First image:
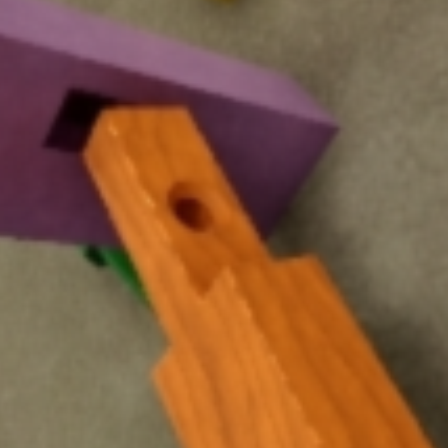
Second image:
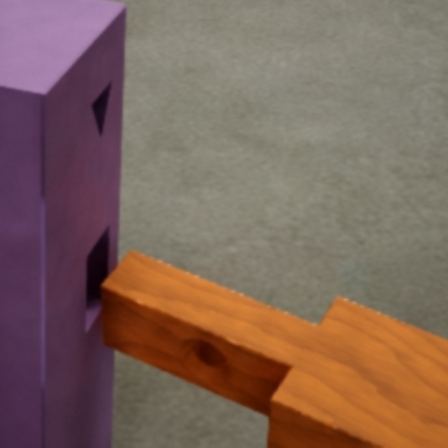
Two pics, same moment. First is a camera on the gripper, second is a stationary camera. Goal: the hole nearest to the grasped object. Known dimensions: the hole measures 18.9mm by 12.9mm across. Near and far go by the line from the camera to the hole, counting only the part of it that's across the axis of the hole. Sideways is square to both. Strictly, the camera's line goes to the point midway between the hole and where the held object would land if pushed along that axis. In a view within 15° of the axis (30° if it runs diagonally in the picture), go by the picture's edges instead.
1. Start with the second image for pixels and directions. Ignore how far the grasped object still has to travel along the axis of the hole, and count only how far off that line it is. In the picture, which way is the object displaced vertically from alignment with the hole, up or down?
Down

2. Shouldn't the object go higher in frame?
Yes

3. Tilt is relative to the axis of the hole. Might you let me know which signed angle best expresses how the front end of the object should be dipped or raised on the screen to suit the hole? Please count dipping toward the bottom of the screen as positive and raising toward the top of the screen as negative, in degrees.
+10°

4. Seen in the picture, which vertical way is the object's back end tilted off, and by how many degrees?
Down, 10°

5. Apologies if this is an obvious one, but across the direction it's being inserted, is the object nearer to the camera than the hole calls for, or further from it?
further

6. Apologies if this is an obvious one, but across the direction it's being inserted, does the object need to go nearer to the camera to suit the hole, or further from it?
nearer

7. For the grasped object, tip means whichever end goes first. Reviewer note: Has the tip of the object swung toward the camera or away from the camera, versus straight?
The tip has swung 7° away from the camera.

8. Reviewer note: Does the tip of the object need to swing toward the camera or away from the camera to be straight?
The tip needs to swing 7° toward the camera.

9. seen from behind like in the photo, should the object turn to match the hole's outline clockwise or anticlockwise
clockwise
